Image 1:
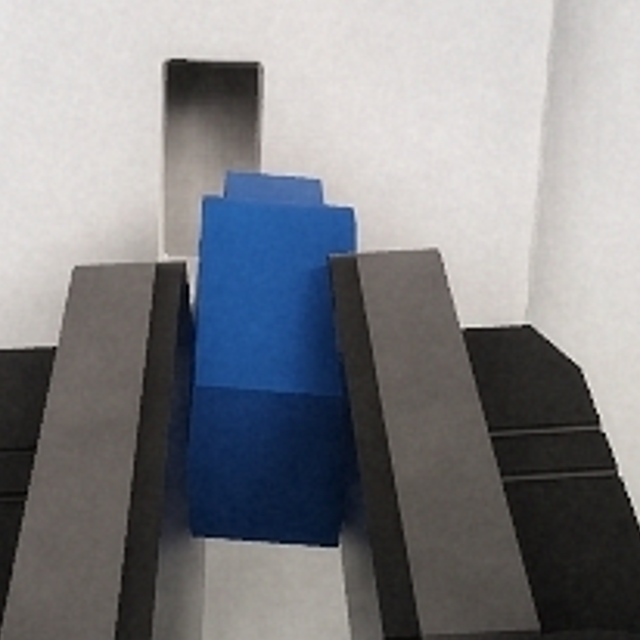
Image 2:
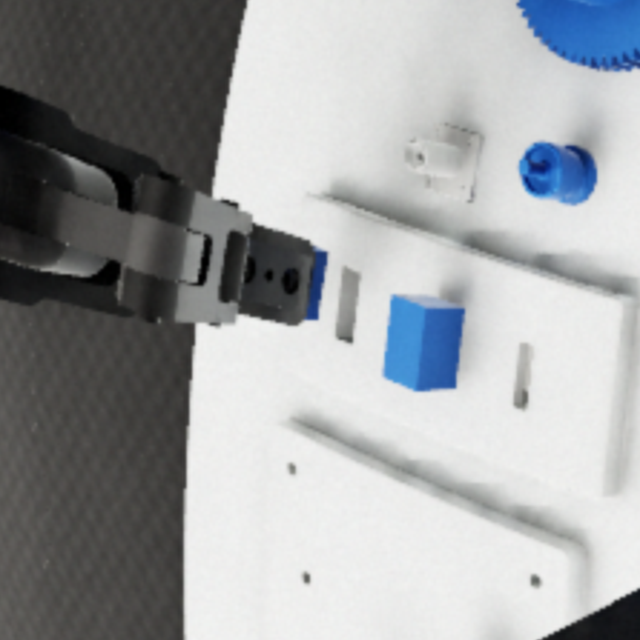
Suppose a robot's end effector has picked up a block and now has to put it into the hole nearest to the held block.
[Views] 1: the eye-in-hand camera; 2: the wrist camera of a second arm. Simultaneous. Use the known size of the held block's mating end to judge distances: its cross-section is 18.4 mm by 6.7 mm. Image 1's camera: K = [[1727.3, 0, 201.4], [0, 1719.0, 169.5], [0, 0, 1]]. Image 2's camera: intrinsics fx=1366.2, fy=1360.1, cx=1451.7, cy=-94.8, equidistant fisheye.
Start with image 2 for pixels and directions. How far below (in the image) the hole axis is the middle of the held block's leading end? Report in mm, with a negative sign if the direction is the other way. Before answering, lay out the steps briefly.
Leading end at (315, 282), hole at (347, 305)
Gap along the axis ≈ 9.9 mm
Pushed straight in, it lands at (340, 283)
Its miss has a component of 21.8 px toward the top of the picture
Scale that way ≈ 3.81 px/mm
Offset = 21.8 / 3.81 = 5.7 mm
=> -5.7
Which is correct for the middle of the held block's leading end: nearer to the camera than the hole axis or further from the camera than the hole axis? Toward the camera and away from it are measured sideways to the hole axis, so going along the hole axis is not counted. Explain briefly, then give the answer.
Image 2: leading end at (315, 282), hole at (347, 305)
Image 1: leading end at (261, 296), hole at (210, 184)
Let g be the gap along the axis, d the offset away from image 2's camera, and s the offset downward in image 2
s ≈ -5.7 mm
In image 2 it looks 8.8 mm out along the axis: 0.71 g + 0.71 d + 0.01 s = 8.8
In image 1 it looks 3.8 mm across the axis (right is positive): 0.97 d - 0.23 s = 3.8
Solving: g = 9.9 mm, d = 2.6 mm
=> further
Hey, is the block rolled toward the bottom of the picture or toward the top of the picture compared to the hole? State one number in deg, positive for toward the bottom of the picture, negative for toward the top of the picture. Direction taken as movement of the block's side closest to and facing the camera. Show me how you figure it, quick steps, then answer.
Across its leading end, its midline runs from (310, 315) to (321, 247)
Matched to the hole, that would run from (311, 316) to (319, 247)
So it's rolled about 4° toward the bottom of the picture
=> 4
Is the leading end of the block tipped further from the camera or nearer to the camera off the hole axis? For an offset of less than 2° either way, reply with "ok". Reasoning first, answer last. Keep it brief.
If it were straight, the block would be seen about 46° from end-on
It's seen about 46° from end-on
Its back end leans 46 - 46 = 0°
=> ok
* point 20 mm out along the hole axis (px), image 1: (209, 284)
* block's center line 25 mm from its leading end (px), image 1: (266, 462)
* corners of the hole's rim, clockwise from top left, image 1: (160, 62), (261, 62), (258, 301), (162, 301)
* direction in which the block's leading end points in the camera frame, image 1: [0.02, -0.31, 0.95]
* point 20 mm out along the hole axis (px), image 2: (296, 303)
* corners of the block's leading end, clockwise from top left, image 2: (313, 243), (329, 251), (318, 320), (302, 311)
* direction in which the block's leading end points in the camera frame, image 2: [-0.03, 0.25, 0.97]
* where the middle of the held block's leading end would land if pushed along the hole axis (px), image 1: (258, 247)
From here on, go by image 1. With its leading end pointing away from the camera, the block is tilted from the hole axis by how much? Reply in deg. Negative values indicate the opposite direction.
0
